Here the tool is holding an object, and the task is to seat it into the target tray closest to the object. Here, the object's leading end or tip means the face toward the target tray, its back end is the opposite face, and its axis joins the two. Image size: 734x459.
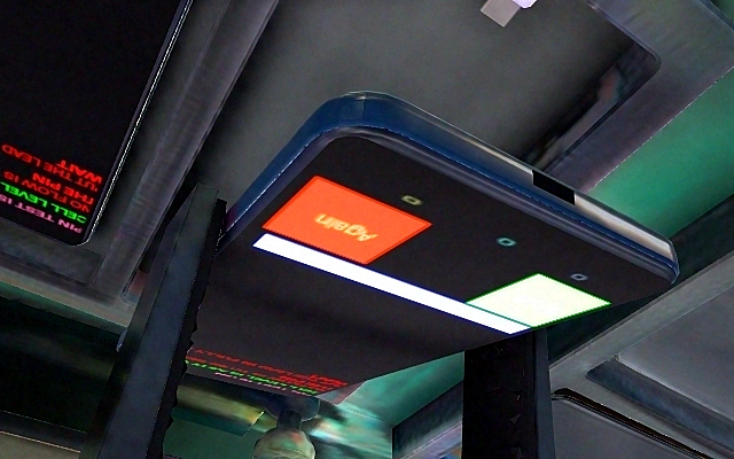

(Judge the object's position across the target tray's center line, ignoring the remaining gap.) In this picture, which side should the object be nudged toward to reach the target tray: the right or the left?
It should be nudged toward the right.
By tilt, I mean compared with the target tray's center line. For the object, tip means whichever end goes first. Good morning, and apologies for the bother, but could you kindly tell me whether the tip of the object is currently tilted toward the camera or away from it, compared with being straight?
Toward
